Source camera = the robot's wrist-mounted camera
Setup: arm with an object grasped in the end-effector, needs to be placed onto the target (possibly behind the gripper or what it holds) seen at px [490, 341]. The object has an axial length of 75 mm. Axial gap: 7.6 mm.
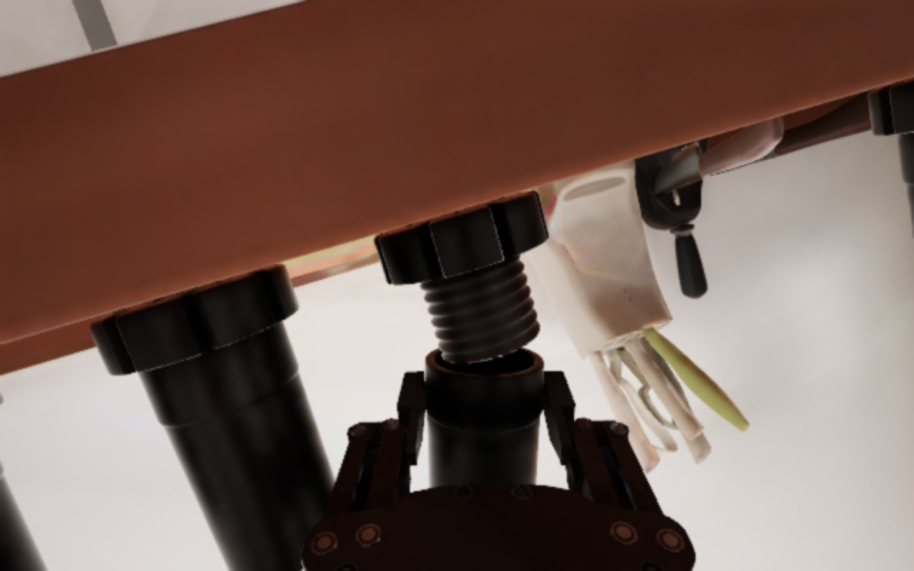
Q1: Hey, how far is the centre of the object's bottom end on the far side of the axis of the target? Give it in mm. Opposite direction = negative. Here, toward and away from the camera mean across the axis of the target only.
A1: 8
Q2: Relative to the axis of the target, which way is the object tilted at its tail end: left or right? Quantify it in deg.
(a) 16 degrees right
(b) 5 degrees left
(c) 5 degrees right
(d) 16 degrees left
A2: d
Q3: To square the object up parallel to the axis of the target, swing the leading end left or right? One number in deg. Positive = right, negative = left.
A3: -16
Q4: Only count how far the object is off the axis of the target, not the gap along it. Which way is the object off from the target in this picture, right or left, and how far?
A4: Left, 4 mm
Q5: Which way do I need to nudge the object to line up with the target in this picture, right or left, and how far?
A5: Right, 4 mm
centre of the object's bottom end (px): (484, 357)
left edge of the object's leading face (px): (424, 357)
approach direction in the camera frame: [-0.28, -0.95, -0.17]
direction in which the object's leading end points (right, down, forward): [0.01, -0.99, -0.16]
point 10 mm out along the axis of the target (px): (498, 368)
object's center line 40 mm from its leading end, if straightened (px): (512, 454)
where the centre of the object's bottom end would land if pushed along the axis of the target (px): (478, 338)
